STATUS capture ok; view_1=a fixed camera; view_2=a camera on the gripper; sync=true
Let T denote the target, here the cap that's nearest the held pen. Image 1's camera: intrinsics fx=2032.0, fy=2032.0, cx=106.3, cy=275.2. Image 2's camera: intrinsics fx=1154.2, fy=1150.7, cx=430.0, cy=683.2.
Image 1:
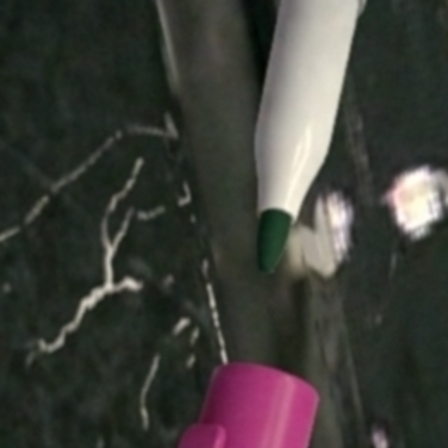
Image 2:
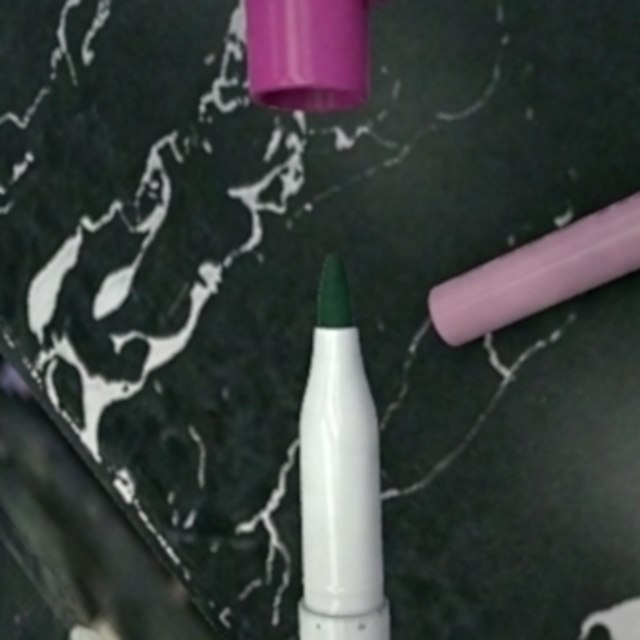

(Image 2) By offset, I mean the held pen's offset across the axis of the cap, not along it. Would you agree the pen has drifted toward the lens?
No
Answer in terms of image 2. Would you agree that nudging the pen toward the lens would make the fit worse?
No
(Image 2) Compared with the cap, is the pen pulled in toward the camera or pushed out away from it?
Pushed out
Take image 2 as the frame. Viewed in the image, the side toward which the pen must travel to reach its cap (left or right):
Left
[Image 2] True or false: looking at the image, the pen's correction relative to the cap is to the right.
False
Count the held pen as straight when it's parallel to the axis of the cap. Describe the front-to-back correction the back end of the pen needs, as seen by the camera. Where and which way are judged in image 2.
Leaning toward the camera
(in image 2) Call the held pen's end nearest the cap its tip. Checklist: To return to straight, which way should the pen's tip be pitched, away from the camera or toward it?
The tip should be pitched 8.8° away from the camera.
